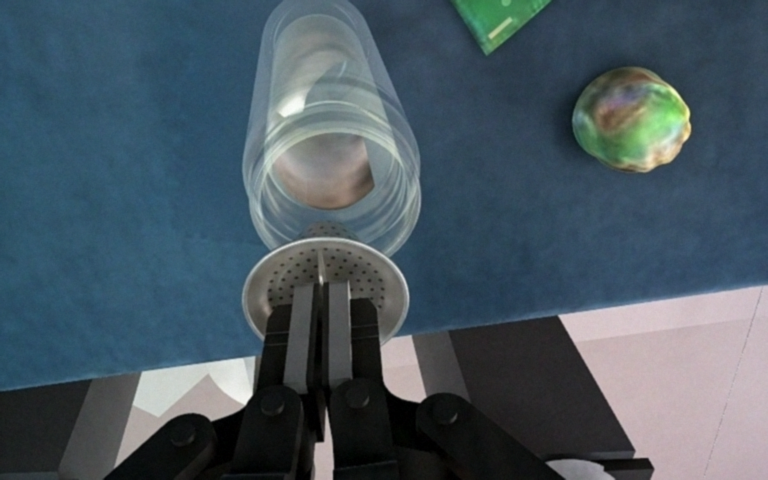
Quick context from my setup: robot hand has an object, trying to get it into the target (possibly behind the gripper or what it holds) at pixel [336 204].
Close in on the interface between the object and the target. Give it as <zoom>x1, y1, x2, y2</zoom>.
<zoom>190, 70, 510, 390</zoom>
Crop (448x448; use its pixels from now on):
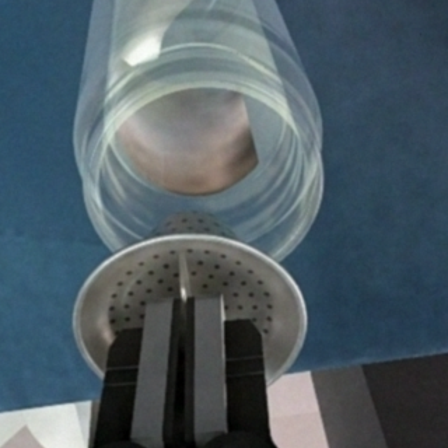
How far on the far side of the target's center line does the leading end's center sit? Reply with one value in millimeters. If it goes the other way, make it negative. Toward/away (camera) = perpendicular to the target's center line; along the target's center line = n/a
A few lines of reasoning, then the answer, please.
Leading end at [192, 247], target at [205, 188]
Gap along the axis ≈ 11.7 mm
Pushed straight in, it lands at [190, 221]
Its miss has a component of 31.6 px further from the camera
Scale that way ≈ 3.8 px/mm
Offset = 31.6 / 3.8 = 8.3 mm
=> 8.3
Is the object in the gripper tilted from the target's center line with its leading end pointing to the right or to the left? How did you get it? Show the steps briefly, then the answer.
Leading end at [192, 247]
10 mm back along its center line: [192, 275]
If it were straight, that would be at [194, 271]
The difference has a component of 3.1 px to the left
At about 4.69 px/mm, that's 3.1 / 4.69 = 0.7 mm
Its tail end leans asin(0.7 / 10) = 4° that way, so its leading end points to the right
=> Right
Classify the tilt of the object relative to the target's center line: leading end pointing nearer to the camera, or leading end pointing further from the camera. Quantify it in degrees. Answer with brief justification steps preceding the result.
Leading end at [192, 247]
10 mm back along its center line: [192, 275]
If it were straight, that would be at [194, 271]
The difference has a component of 3.7 px further from the camera
At about 3.94 px/mm, that's 3.7 / 3.94 = 0.9 mm
Its tail end leans asin(0.9 / 10) = 5° that way, so its leading end points nearer to the camera
=> 5° nearer
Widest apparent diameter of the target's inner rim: 214 px
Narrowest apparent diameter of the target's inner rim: 189 px
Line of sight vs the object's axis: 37°
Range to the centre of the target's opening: 21.2 cm
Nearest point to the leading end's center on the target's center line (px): [208, 213]
